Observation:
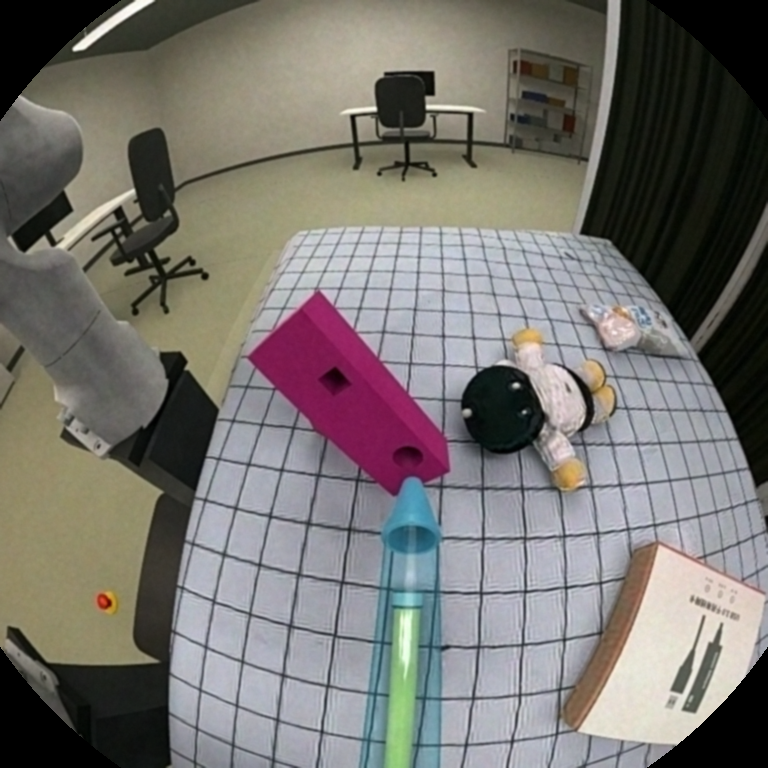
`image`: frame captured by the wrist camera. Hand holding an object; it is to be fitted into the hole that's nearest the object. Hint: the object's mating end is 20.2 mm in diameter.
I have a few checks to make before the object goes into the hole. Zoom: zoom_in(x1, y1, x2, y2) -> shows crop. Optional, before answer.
zoom_in(320, 420, 480, 580)
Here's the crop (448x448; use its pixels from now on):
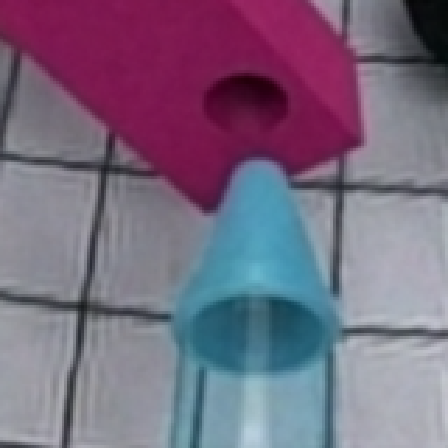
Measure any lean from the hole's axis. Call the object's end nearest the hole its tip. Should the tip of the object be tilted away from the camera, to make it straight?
No
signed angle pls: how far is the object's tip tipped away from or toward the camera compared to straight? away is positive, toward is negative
+5°
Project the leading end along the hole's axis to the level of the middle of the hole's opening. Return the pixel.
(260, 115)
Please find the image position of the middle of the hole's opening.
(246, 105)
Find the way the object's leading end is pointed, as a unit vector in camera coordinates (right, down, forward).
[0.08, -0.44, 0.89]
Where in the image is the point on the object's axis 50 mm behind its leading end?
(255, 352)
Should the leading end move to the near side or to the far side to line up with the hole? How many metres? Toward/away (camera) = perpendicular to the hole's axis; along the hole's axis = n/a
near side, 0.0034 m
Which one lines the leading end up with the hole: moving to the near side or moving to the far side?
near side
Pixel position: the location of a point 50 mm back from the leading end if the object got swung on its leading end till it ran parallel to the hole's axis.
(254, 364)
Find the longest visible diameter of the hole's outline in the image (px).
86 px
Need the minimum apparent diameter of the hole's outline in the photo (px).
61 px
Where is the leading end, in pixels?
(259, 174)
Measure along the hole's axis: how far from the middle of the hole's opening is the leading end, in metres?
0.0194 m
